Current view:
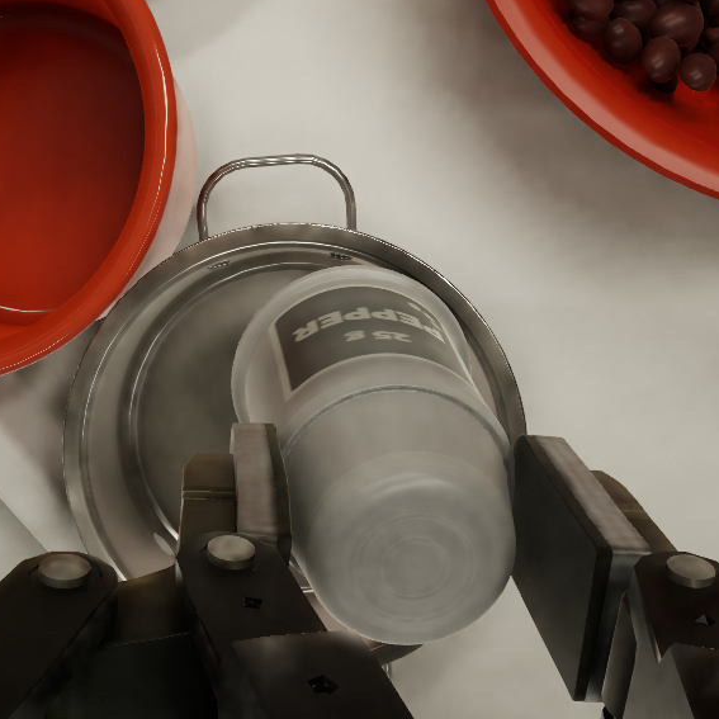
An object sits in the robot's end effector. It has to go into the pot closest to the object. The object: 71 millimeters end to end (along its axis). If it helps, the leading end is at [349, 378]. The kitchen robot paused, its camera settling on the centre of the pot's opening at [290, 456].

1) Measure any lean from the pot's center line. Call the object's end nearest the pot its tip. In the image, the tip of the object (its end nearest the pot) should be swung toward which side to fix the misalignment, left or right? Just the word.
right
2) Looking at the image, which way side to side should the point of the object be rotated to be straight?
Right
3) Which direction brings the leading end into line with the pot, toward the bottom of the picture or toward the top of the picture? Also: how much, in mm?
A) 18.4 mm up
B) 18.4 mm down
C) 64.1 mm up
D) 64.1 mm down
B
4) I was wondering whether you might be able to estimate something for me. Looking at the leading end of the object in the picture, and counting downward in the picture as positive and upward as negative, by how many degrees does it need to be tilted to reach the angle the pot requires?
+15°
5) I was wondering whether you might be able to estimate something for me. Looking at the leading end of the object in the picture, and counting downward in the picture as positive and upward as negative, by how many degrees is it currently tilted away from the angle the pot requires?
-15°
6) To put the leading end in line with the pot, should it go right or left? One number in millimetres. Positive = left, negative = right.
11.9
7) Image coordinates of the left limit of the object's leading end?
[231, 381]
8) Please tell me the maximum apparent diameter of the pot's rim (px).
429
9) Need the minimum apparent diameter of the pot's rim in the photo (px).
419
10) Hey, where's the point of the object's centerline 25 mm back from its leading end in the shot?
[367, 429]
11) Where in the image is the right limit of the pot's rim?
[509, 459]
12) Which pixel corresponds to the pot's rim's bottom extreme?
[289, 664]
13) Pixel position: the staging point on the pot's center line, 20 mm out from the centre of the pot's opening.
[287, 474]
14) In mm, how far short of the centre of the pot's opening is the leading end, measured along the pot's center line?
Hard to tell when looking along the axis: roughly 0 to 24 mm. A side view would help.
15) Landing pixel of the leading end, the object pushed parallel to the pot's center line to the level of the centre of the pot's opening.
[348, 370]
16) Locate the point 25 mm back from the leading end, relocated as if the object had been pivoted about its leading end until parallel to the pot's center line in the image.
[353, 393]
